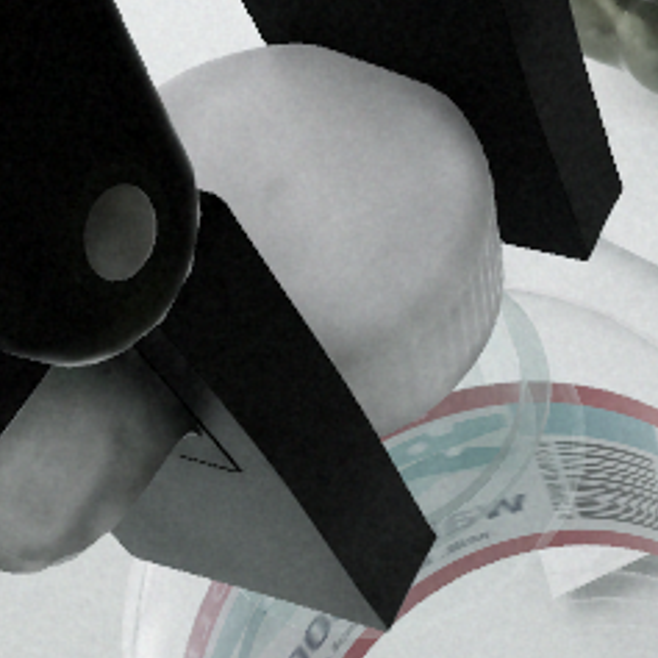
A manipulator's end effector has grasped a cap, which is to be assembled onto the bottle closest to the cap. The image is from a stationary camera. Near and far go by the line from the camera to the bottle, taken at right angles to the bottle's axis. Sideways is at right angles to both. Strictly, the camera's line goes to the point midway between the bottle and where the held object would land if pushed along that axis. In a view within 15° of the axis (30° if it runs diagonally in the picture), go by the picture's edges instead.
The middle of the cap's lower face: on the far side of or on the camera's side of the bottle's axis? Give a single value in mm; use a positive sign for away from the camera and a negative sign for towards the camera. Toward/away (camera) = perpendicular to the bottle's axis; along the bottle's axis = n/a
0
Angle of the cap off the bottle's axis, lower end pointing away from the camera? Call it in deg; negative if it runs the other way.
9
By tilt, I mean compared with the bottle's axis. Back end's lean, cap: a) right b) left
a
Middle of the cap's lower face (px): (307, 282)
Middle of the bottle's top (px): (369, 400)
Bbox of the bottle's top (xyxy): [189, 258, 549, 565]
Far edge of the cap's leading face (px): (239, 143)
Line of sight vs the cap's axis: 33°
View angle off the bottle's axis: 37°
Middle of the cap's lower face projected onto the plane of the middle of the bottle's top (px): (367, 399)
